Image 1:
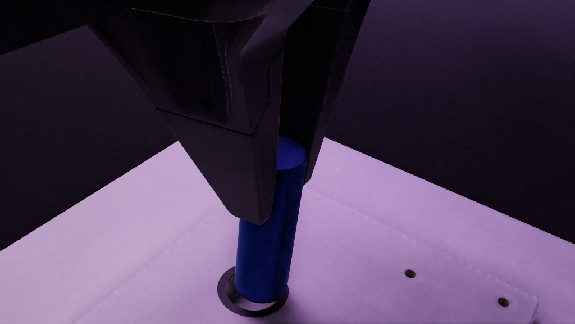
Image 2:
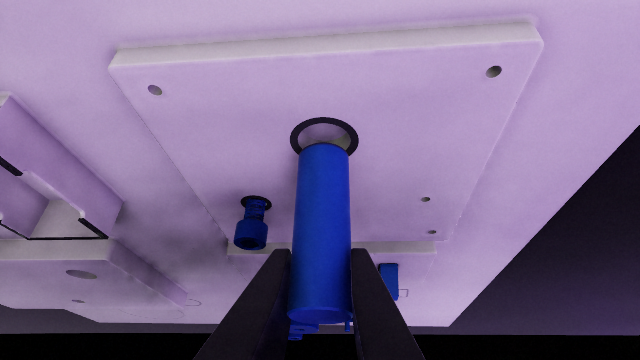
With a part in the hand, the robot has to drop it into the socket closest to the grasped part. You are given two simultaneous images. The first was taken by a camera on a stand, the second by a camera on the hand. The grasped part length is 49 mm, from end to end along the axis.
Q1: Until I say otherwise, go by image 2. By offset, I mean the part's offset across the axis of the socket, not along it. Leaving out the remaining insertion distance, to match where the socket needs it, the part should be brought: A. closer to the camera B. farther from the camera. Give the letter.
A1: A

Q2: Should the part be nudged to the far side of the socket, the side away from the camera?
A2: No
